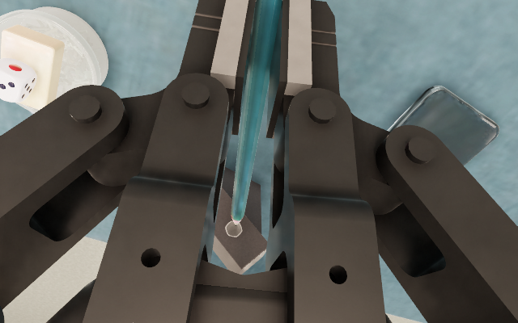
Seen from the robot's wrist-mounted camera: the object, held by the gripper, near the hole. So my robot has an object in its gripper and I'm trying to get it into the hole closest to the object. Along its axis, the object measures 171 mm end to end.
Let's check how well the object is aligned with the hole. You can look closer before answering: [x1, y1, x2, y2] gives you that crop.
[170, 180, 270, 280]
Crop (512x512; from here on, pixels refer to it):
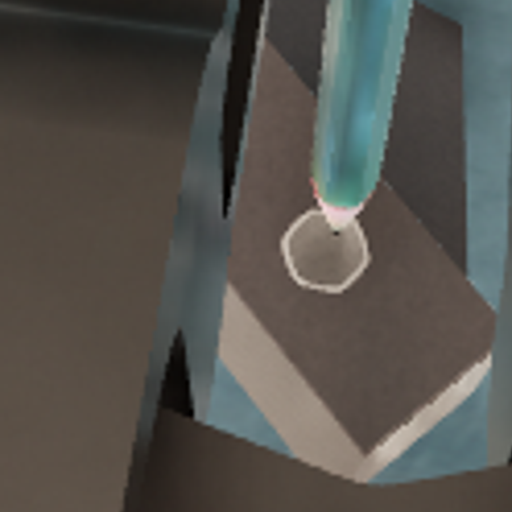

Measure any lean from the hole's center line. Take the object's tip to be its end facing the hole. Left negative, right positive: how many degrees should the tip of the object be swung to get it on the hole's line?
-4°

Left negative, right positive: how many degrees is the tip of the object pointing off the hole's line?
4°
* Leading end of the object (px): [336, 233]
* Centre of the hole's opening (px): [325, 250]
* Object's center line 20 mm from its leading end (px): [346, 163]
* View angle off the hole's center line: 20°
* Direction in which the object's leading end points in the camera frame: [-0.11, 0.53, 0.84]
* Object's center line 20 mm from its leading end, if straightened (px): [357, 171]
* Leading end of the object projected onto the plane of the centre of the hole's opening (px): [330, 249]
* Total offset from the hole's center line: 0.6 mm
